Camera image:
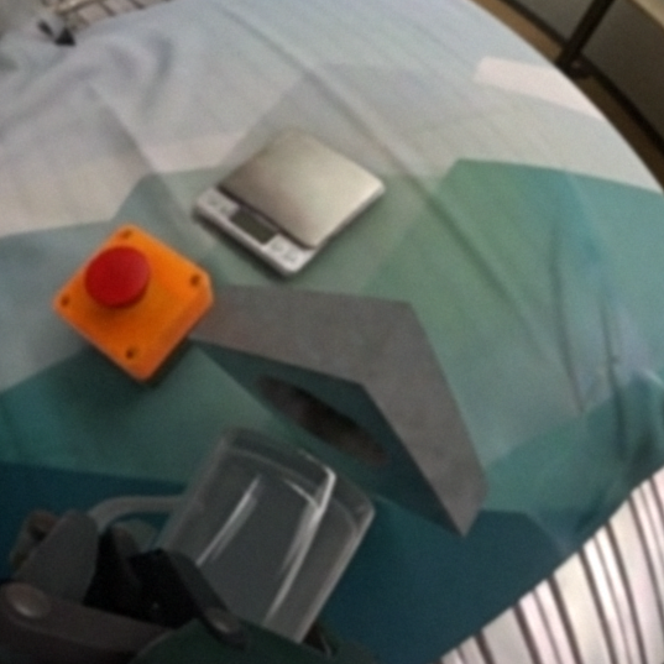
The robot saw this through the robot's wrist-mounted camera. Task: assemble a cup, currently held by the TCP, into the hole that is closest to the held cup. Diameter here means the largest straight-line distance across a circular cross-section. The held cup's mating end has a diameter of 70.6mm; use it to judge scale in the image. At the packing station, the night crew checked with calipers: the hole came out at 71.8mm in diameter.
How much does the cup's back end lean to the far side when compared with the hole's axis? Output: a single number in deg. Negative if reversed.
-7.7
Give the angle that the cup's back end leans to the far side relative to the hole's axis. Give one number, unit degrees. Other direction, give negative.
-7.7
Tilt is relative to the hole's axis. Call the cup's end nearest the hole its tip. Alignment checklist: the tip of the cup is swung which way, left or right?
left
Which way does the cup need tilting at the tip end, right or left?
Right
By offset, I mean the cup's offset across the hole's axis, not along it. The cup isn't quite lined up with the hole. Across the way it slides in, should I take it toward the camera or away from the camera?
away
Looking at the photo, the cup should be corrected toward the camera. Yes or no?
No
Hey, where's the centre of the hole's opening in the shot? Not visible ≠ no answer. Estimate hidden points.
x=320, y=422
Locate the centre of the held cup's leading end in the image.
x=297, y=473
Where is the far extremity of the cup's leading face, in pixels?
x=288, y=486
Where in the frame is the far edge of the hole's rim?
x=313, y=435
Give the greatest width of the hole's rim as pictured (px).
160 px
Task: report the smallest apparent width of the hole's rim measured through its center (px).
36 px
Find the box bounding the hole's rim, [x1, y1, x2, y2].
[253, 375, 389, 465]
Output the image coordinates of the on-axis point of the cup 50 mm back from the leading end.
x=234, y=580
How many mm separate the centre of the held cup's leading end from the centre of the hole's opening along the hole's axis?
26 mm
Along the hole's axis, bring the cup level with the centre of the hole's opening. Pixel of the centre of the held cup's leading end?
x=330, y=419
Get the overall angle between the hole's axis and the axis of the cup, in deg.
8.2°
